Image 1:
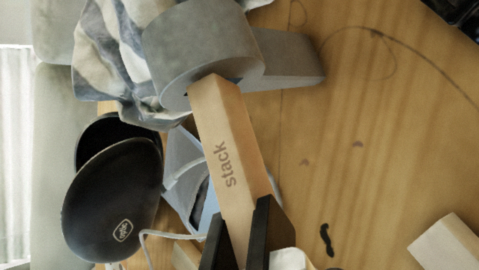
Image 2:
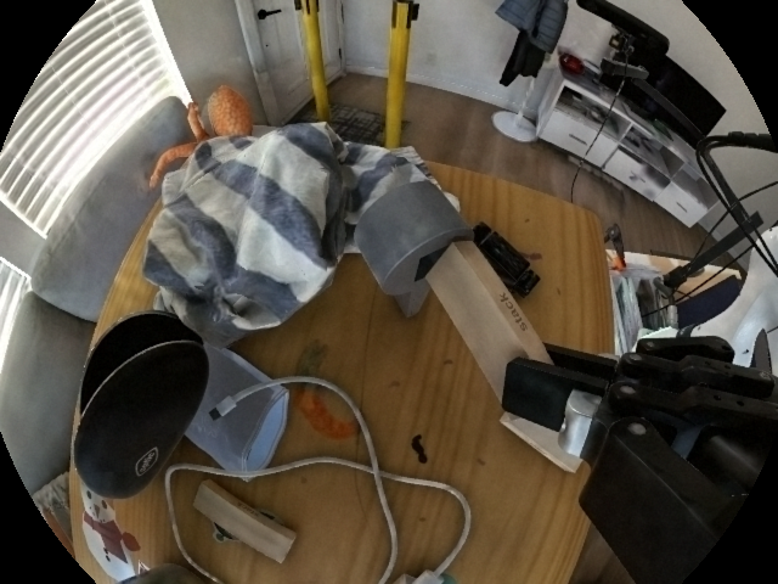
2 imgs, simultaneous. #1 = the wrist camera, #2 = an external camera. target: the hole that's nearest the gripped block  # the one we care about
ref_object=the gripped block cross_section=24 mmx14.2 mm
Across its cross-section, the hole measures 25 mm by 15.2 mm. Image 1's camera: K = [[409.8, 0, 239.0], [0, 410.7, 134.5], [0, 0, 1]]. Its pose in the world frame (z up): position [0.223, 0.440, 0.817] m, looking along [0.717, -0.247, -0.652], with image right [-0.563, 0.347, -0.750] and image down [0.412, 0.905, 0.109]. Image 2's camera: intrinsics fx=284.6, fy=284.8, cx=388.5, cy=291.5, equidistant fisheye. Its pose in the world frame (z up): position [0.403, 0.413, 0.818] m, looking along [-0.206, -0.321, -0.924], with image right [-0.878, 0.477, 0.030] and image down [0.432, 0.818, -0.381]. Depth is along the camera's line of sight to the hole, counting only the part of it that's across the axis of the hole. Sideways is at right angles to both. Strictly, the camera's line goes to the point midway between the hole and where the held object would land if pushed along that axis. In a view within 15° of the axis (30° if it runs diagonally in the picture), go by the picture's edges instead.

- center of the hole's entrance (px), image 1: (213, 86)
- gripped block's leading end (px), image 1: (213, 86)
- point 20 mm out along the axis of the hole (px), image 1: (228, 126)
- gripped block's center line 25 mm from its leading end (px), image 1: (229, 139)
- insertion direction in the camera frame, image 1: [-0.35, -0.90, 0.25]
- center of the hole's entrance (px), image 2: (430, 264)
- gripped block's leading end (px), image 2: (448, 258)
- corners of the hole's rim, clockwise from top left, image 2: (420, 258), (449, 244), (439, 270), (413, 282)
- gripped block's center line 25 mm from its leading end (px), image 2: (478, 304)
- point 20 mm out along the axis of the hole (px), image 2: (453, 300)
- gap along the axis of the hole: 3.2 mm
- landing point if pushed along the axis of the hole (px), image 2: (444, 253)
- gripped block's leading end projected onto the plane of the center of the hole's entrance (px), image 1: (210, 79)

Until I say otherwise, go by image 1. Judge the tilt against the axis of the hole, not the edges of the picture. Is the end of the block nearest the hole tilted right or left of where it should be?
right

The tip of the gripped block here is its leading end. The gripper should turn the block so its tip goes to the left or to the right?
So the tip goes to the left.

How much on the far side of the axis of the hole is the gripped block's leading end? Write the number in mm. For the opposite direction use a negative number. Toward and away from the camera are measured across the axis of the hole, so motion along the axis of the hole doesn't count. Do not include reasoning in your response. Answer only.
-8.6

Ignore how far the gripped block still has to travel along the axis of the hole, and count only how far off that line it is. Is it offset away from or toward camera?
Toward

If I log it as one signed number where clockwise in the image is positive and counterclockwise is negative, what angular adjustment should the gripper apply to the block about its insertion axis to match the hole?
-27°

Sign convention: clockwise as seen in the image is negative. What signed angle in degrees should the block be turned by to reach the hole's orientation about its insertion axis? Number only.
27

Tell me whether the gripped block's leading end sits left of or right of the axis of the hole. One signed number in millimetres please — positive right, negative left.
-0.1
